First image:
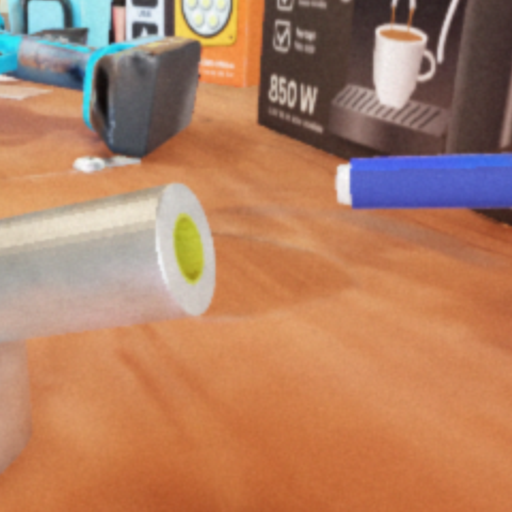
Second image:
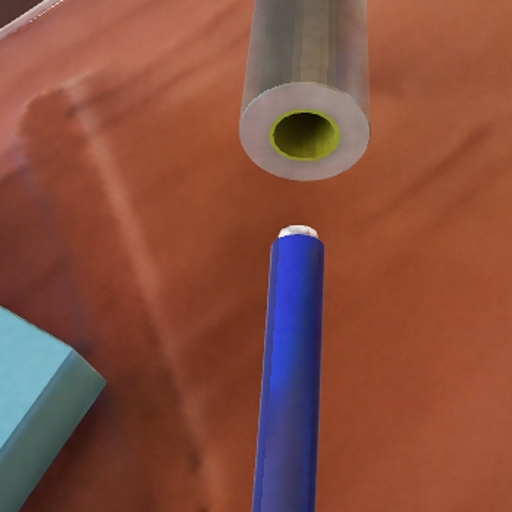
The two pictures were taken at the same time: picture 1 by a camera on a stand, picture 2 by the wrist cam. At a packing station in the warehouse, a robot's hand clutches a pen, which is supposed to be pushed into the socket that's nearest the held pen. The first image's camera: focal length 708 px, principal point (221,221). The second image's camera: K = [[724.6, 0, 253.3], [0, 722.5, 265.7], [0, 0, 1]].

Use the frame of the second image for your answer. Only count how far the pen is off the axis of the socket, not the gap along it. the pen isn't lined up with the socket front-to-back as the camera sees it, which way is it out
forward, toward the camera

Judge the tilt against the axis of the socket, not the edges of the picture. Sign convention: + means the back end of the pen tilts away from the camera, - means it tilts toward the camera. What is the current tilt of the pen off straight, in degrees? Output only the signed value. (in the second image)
+10
